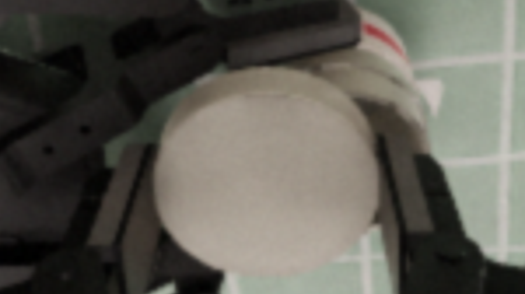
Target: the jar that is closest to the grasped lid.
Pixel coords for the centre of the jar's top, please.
(340, 167)
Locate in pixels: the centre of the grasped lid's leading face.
(267, 160)
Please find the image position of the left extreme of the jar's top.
(248, 173)
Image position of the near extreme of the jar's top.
(337, 90)
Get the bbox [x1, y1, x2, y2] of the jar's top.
[250, 91, 431, 237]
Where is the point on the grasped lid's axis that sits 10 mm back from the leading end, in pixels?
(267, 187)
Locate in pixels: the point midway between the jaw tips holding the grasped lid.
(267, 180)
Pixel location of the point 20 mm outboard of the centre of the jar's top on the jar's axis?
(348, 227)
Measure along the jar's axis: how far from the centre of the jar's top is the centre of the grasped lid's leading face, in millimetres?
1.8 mm
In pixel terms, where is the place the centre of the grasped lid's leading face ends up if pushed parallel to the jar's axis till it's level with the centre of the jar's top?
(267, 155)
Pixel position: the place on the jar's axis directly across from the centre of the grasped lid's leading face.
(341, 172)
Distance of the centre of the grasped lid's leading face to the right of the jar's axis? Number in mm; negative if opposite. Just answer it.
-18.0
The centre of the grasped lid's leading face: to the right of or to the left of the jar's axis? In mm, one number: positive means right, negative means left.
-18.0
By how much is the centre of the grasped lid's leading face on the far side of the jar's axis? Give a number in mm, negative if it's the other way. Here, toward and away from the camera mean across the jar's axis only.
-5.3
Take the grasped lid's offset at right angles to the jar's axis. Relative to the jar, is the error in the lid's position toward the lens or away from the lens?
Toward the lens
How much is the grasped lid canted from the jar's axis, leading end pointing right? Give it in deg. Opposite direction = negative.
1
